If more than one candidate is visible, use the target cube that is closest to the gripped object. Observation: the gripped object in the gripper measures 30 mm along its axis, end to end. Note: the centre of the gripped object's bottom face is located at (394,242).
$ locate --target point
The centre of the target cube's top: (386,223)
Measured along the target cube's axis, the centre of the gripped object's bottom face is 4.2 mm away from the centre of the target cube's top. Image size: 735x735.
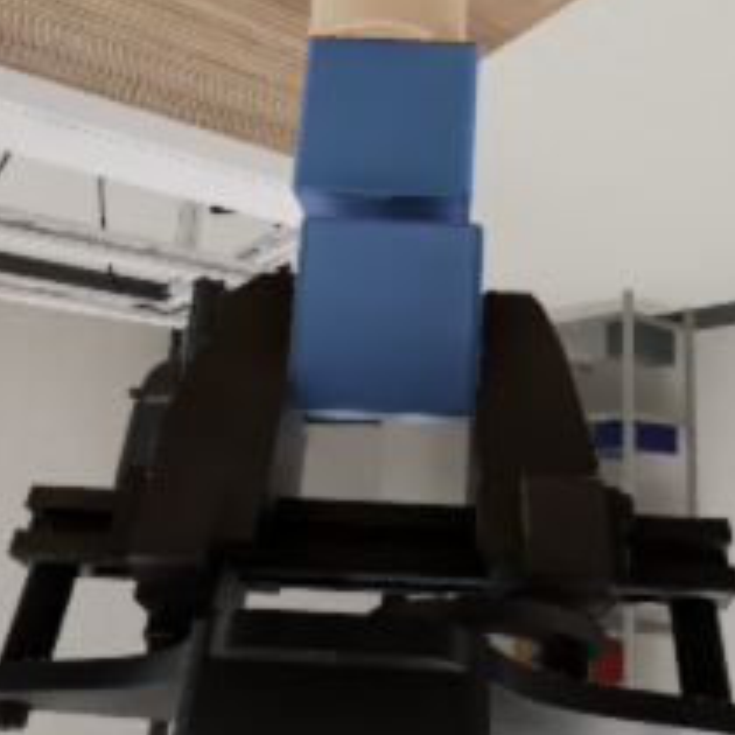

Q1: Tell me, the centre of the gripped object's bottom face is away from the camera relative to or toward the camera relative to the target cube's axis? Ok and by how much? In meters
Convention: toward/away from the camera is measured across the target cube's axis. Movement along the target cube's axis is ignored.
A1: Toward, 0.0024 m
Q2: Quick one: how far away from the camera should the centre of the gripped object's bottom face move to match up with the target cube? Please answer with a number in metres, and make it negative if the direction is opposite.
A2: +0.0024
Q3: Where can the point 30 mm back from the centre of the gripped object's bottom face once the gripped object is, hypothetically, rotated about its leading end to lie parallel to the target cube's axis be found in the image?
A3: (382,415)
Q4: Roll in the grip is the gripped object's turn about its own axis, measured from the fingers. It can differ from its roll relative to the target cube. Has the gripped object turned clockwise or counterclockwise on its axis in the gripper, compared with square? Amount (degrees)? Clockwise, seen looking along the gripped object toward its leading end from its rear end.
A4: Clockwise, 1.3°
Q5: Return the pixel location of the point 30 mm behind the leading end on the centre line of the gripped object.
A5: (385,415)
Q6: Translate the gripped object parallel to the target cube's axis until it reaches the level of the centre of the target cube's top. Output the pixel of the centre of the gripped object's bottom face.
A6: (396,219)
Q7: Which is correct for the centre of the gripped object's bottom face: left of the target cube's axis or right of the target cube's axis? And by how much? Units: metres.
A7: Right, 0.0018 m
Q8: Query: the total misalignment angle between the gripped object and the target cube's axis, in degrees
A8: 2.4°
